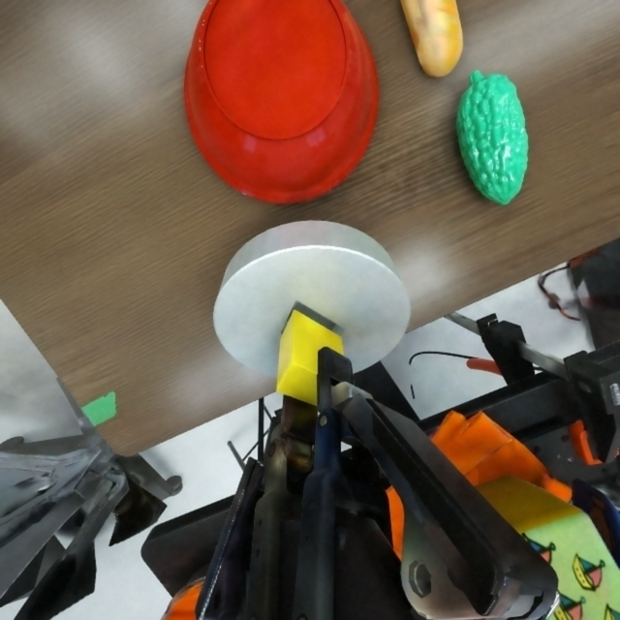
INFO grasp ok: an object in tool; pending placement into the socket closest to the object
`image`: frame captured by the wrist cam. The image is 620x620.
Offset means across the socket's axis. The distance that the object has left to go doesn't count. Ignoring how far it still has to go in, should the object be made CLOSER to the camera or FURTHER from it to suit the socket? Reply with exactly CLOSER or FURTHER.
CLOSER
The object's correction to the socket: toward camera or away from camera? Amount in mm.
Toward camera, 3.8 mm.
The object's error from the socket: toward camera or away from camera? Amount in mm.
Away from camera, 3.8 mm.
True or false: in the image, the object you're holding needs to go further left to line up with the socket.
False
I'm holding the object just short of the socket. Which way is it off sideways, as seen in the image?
Left.
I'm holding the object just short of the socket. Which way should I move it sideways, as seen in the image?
Right.
